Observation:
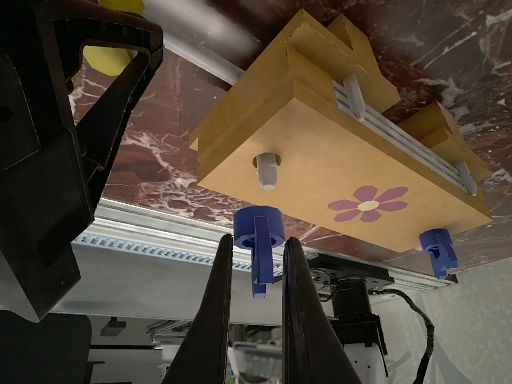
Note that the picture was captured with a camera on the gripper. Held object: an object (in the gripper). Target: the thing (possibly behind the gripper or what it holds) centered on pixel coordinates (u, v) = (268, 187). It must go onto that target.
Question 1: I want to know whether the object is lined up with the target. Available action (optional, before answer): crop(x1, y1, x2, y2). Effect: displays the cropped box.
crop(170, 150, 310, 290)
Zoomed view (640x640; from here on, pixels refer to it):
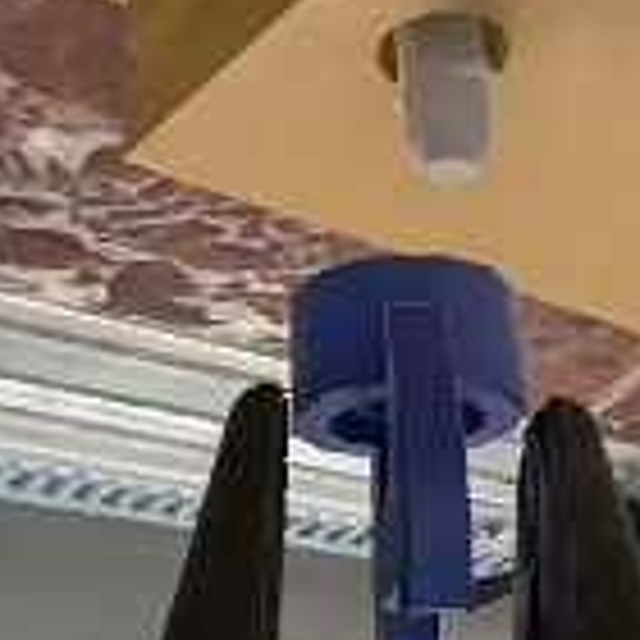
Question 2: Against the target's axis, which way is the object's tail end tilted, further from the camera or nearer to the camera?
further
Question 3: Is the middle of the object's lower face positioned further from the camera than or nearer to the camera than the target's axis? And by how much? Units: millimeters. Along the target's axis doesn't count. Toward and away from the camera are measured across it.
nearer, 4.3 mm
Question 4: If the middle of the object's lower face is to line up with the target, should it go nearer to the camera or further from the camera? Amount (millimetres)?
further, 4.3 mm
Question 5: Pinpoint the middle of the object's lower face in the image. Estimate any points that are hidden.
(400, 298)
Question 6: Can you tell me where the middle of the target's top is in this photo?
(450, 171)
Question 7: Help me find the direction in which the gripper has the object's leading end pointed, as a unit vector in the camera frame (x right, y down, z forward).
[-0.05, -0.89, 0.46]
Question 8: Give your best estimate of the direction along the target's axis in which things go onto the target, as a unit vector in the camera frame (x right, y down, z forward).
[-0.05, -0.86, 0.51]
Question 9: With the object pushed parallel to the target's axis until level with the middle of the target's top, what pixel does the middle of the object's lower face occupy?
(391, 153)
